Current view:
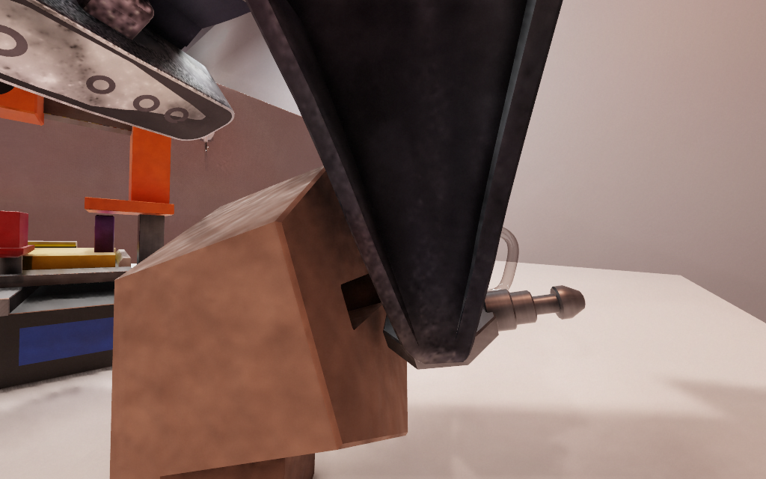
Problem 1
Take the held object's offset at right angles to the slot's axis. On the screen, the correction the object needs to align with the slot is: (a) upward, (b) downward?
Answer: (a) upward

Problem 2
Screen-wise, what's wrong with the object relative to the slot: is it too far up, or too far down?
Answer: It's too far down on the screen.

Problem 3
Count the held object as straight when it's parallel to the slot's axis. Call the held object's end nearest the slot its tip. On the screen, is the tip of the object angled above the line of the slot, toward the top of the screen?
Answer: Yes

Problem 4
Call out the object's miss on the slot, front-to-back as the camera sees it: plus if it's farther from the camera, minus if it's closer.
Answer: +2.4 mm

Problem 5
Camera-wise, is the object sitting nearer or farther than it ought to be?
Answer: farther
